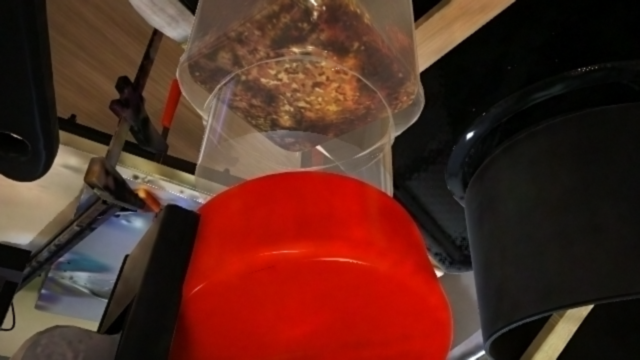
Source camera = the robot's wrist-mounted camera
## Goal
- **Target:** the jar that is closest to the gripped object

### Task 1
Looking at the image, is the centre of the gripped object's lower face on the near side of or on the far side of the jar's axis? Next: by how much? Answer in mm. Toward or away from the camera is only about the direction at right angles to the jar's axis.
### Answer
4.7 mm to the near side

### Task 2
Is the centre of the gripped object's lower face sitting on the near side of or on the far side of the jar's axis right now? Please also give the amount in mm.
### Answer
4.7 mm to the near side

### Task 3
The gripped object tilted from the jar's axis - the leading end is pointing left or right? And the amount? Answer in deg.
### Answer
7° left

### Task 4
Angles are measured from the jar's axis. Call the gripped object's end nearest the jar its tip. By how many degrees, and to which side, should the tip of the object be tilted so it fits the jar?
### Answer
7° to the right

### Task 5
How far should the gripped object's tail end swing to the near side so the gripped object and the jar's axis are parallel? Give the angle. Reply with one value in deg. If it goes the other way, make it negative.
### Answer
-25
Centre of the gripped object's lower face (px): [298, 279]
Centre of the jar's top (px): [294, 193]
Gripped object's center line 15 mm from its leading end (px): [305, 334]
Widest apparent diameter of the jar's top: 198 px
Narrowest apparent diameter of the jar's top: 107 px
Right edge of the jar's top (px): [391, 201]
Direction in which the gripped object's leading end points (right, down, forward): [-0.12, -0.53, 0.84]
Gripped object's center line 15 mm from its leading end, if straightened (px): [293, 349]
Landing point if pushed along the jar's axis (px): [305, 184]
